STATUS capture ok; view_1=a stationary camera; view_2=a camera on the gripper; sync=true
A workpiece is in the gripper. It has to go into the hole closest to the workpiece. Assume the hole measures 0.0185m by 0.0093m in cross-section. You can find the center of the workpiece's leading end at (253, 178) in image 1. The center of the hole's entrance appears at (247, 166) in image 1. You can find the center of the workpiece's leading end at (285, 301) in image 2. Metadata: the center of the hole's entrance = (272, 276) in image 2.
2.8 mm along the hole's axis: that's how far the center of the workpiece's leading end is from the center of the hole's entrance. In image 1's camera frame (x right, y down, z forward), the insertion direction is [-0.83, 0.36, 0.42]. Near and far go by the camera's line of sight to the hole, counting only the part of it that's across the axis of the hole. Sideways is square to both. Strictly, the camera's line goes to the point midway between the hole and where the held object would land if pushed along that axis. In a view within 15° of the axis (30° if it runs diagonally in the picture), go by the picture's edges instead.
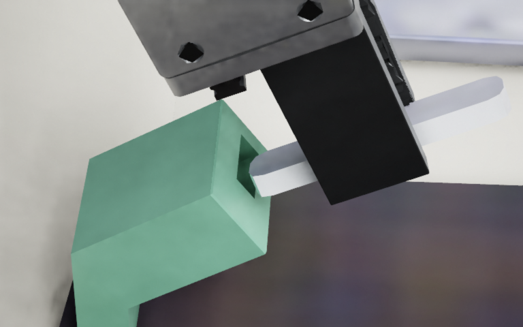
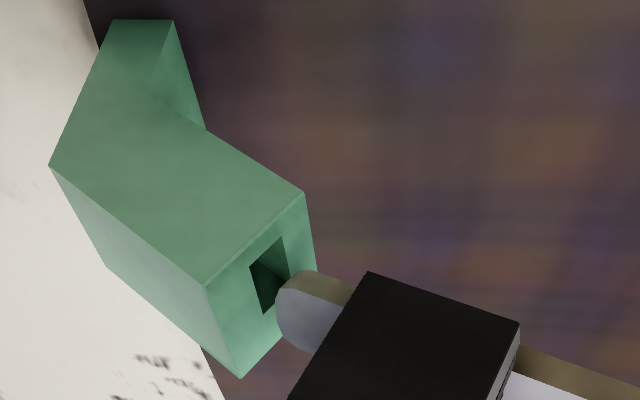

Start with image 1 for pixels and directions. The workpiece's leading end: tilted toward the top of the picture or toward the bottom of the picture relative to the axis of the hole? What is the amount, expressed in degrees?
up, 4.5°
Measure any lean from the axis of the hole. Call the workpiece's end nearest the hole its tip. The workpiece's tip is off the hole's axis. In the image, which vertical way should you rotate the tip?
Down
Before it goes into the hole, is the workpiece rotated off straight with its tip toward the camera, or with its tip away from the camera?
It's rotated with its tip toward the camera.
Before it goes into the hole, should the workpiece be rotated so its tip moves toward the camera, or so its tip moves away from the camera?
It should be rotated so its tip moves away from the camera.
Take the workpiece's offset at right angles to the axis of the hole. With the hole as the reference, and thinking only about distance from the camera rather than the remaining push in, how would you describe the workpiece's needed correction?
Further from the camera
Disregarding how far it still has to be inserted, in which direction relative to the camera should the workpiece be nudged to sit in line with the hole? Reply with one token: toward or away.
away
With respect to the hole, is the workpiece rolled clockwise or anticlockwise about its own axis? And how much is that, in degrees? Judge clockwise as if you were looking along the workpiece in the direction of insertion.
clockwise, 17.2°
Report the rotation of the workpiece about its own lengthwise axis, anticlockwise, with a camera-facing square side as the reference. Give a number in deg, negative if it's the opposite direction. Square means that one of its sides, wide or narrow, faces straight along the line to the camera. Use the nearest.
23.0
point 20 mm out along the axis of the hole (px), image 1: (306, 141)
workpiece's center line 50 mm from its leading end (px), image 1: (420, 122)
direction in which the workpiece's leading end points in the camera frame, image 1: [-0.93, 0.31, 0.21]
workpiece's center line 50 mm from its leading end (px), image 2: (517, 392)
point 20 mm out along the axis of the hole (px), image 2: (347, 331)
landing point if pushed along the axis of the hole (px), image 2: (275, 294)
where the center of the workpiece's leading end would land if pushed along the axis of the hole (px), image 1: (245, 181)
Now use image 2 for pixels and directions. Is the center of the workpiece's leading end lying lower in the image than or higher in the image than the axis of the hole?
lower
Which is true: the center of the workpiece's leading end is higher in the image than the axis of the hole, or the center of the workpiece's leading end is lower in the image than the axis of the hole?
lower
